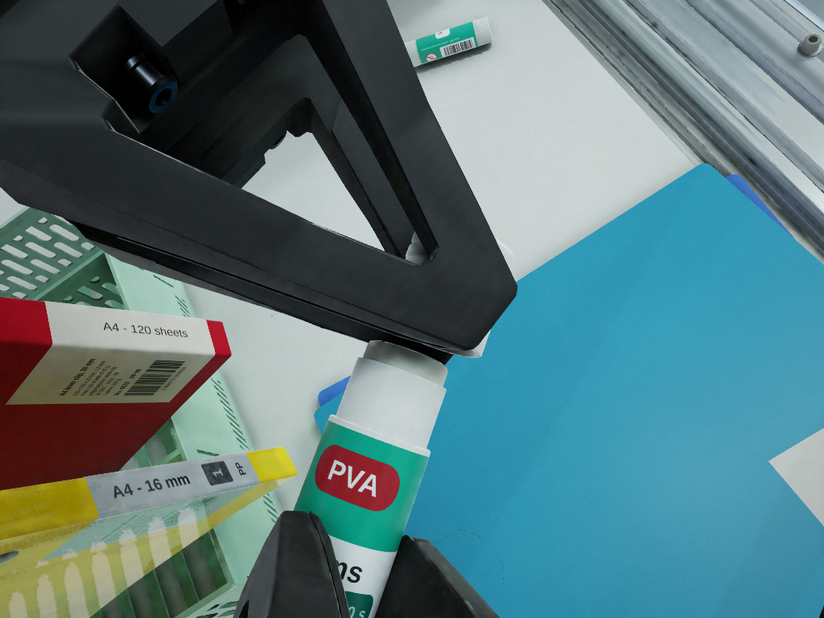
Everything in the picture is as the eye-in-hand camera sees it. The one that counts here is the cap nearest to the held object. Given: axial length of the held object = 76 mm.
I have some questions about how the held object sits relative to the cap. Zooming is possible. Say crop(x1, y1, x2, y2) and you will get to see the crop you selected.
crop(230, 210, 620, 600)
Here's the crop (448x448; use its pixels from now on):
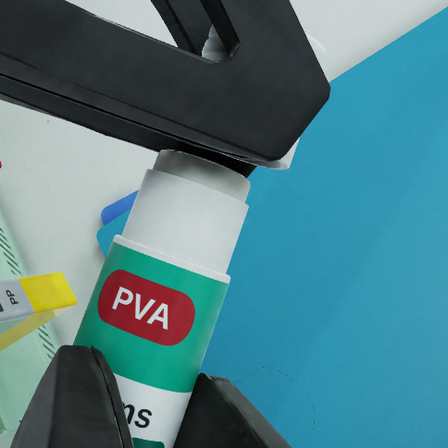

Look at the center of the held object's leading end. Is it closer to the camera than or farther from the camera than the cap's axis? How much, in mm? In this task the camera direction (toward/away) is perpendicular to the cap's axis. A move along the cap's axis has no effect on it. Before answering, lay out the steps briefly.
Leading end at (205, 165), cap at (230, 148)
Gap along the axis ≈ 3.9 mm
Pushed straight in, it lands at (214, 142)
Its miss has a component of 0.5 px farther from the camera
Scale that way ≈ 0.93 px/mm
Offset = 0.5 / 0.93 = 0.5 mm
Answer: Farther, 0.5 mm

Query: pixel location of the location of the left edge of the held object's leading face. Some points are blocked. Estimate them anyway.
(160, 148)

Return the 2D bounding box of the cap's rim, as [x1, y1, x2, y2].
[179, 127, 283, 168]

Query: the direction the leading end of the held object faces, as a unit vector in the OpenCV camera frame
[0.34, -0.92, 0.19]

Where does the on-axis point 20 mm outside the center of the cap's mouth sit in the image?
(187, 267)

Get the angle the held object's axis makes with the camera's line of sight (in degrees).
83 degrees

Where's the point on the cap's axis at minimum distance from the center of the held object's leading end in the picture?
(222, 170)
